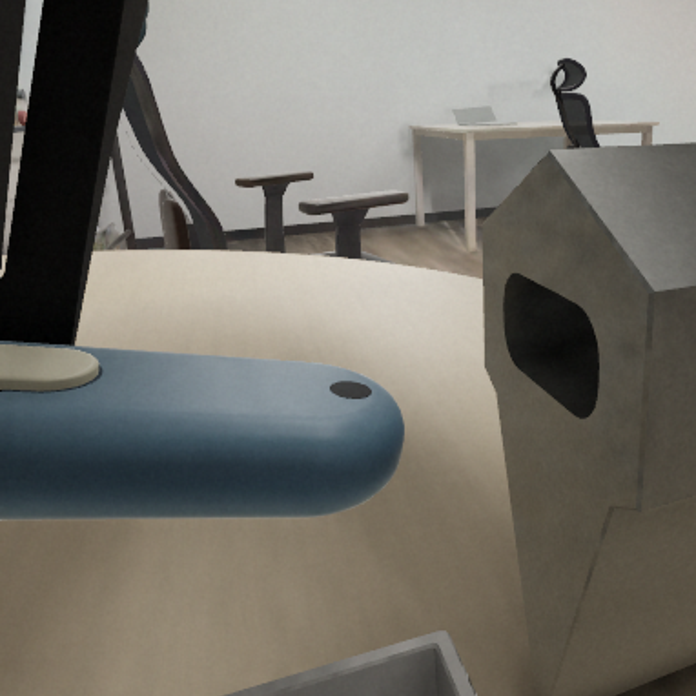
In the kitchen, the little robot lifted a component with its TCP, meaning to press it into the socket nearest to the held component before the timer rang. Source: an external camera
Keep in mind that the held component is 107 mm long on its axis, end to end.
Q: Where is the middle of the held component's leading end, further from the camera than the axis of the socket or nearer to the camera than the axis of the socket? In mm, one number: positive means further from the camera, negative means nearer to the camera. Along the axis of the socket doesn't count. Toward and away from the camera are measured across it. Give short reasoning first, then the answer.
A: Leading end at (401, 435), socket at (544, 339)
Gap along the axis ≈ 29.7 mm
Pushed straight in, it lands at (565, 400)
Its miss has a component of 7.9 px nearer to the camera
Scale that way ≈ 2.54 px/mm
Offset = 7.9 / 2.54 = 3.1 mm
Answer: -3.1
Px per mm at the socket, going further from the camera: 2.5
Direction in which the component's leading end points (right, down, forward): [0.95, 0.11, 0.30]
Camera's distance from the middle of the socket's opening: 11.5 cm
